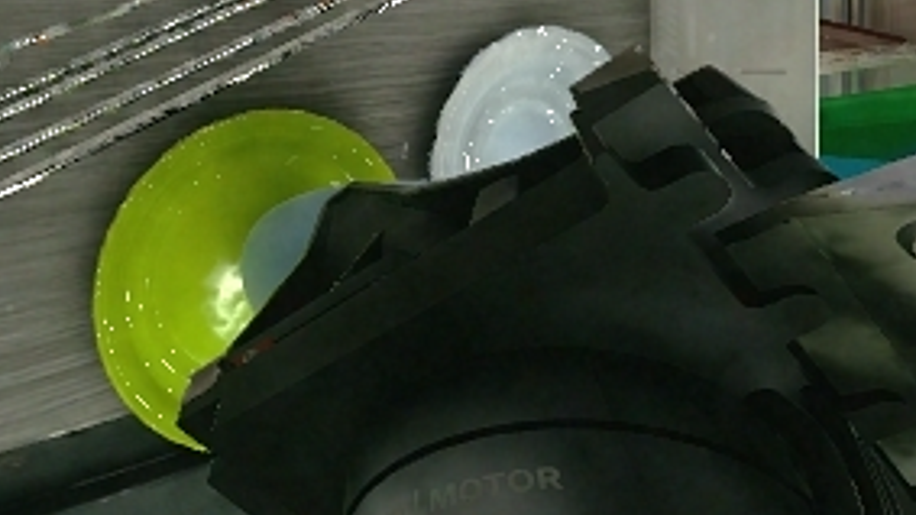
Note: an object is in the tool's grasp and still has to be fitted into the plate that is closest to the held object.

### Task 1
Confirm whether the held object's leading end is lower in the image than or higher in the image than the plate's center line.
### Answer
Higher
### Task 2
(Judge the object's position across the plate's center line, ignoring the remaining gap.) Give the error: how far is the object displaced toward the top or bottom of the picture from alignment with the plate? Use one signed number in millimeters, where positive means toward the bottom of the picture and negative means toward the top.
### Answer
-9.8 mm
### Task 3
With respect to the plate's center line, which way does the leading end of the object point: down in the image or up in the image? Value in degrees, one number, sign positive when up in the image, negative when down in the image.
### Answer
-7
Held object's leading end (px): (295, 261)
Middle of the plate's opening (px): (272, 281)
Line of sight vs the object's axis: 27°
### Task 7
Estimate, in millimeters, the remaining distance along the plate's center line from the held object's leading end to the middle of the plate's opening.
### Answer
Can't tell exactly from this far: about 0 to 22 mm. A closer look would help.
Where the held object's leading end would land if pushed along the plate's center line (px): (289, 257)
